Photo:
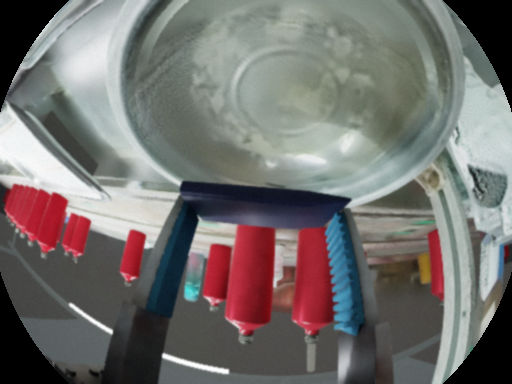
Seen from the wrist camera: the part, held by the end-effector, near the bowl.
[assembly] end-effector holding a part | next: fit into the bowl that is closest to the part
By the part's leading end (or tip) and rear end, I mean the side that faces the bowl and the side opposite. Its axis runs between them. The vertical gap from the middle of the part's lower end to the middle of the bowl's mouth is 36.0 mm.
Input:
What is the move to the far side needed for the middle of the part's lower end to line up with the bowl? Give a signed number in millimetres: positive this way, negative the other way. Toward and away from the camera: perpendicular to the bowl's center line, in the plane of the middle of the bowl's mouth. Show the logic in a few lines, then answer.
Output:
Leading end at [257, 203], bowl at [287, 147]
Gap along the axis ≈ 36.0 mm
Pushed straight in, it lands at [263, 142]
Its miss has a component of 3.7 px to the near side
Scale that way ≈ 1.21 px/mm
Offset = 3.7 / 1.21 = 3.1 mm
Answer: 3.1
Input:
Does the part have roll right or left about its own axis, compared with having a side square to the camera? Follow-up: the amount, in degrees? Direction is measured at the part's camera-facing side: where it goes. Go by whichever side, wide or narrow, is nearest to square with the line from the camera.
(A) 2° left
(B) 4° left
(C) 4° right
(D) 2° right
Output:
A
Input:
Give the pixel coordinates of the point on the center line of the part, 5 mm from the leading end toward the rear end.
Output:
[256, 214]
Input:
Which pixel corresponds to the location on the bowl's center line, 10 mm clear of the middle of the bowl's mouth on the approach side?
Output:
[288, 161]
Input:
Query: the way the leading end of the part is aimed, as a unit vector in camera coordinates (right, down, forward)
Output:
[0.10, -0.89, 0.44]
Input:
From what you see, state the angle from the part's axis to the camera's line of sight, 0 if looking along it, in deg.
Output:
67°
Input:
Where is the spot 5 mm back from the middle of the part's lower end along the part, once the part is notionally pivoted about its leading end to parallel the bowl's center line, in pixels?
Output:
[256, 214]
